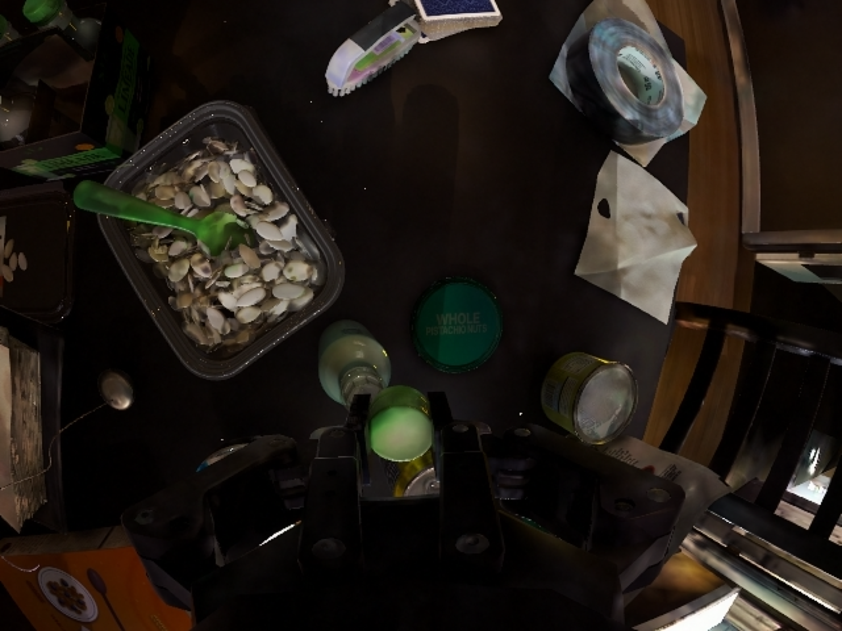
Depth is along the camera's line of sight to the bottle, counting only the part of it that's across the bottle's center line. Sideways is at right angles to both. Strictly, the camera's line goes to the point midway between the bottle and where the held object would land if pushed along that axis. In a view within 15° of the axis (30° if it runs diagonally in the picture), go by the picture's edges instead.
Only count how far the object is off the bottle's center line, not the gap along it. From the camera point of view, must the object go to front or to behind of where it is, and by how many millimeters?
To behind, 2.7 mm
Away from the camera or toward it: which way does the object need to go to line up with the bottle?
away
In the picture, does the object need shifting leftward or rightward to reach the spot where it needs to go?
It needs shifting leftward.
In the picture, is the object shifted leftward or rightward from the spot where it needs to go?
It's shifted rightward.
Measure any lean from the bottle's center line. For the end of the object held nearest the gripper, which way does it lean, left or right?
left
